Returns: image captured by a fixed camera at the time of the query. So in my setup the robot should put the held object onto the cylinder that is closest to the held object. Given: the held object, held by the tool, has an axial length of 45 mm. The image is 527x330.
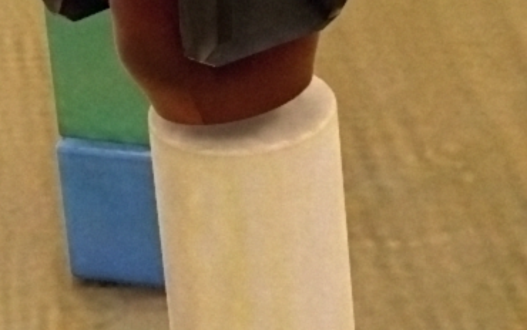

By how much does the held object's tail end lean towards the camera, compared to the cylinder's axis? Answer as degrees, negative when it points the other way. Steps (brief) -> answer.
If it were straight, the held object would be seen about 63° from end-on
It's seen about 67° from end-on
Its tail end leans 67 - 63 = 4° farther from the camera, so its leading end points closer to the camera
Answer: -4

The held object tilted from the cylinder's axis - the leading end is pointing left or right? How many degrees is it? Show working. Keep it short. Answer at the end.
Leading end at [233, 88]
10 mm back along its center line: [219, 30]
If it were straight, that would be at [227, 31]
The difference has a component of 8.0 px left
At about 6.52 px/mm, that's 8.0 / 6.52 = 1.2 mm
Its tail end leans asin(1.2 / 10) = 7° that way, so its leading end points right
Answer: right, 7 deg

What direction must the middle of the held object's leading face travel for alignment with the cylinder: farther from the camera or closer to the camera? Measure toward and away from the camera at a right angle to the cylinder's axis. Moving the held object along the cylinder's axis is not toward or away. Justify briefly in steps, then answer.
Leading end at [233, 88], cylinder at [241, 104]
Gap along the axis ≈ 3.5 mm
Pushed straight on, it lands at [235, 108]
Its miss has a component of 4.1 px closer to the camera
Scale that way ≈ 2.97 px/mm
Offset = 4.1 / 2.97 = 1.4 mm
Answer: farther

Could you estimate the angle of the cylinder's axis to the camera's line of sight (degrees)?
63 deg

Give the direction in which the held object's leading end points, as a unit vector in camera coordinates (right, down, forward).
[0.21, 0.88, 0.43]

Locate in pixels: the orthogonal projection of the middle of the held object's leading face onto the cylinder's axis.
[239, 84]
